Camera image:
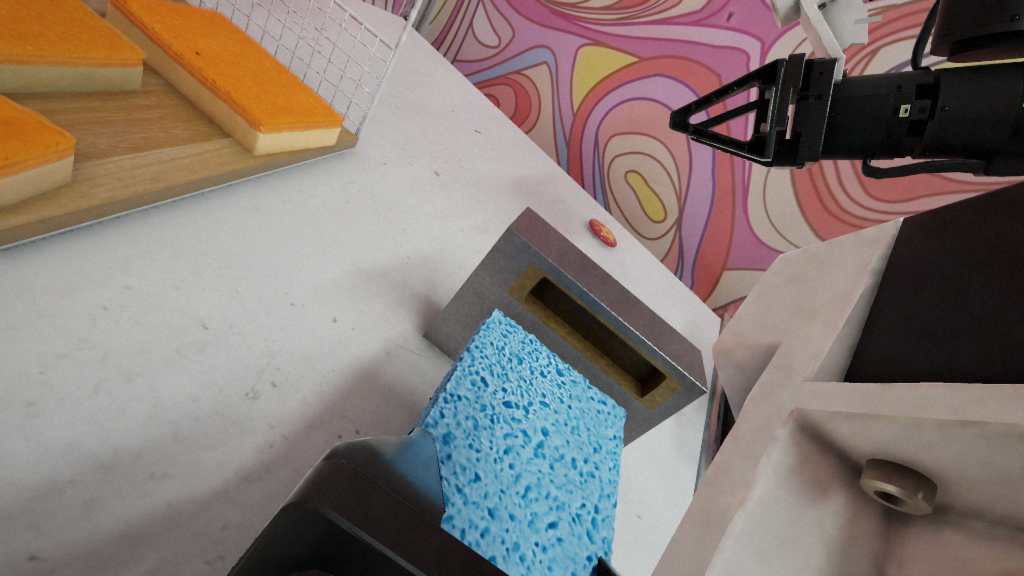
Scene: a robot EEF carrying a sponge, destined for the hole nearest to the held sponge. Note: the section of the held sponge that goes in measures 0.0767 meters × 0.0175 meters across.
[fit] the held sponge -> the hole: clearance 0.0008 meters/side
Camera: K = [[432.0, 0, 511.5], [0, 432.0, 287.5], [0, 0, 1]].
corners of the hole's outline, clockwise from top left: (544, 274), (669, 378), (641, 399), (520, 300)
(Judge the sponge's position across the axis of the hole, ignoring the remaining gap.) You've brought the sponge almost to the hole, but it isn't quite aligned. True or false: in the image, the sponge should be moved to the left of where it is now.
False
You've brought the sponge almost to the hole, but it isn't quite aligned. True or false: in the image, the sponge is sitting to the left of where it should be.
True
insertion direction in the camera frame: [0.28, -0.42, 0.86]
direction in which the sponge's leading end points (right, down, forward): [0.29, -0.48, 0.83]
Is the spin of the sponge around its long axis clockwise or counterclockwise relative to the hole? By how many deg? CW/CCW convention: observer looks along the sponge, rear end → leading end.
clockwise, 1 degree
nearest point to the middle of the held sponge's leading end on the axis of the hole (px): (588, 366)
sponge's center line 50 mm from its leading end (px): (522, 456)
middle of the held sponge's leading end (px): (552, 367)
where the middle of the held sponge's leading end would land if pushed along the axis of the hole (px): (561, 340)
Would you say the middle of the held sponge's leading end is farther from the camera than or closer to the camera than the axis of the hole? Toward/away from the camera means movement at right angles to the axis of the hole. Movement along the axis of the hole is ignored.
farther
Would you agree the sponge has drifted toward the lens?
No
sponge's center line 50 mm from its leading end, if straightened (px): (524, 449)
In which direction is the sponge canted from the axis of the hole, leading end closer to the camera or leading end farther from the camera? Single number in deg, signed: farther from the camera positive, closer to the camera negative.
-4
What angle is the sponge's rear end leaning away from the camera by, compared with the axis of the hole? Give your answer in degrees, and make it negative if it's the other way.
4
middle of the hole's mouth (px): (594, 339)
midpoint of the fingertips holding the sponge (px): (502, 504)
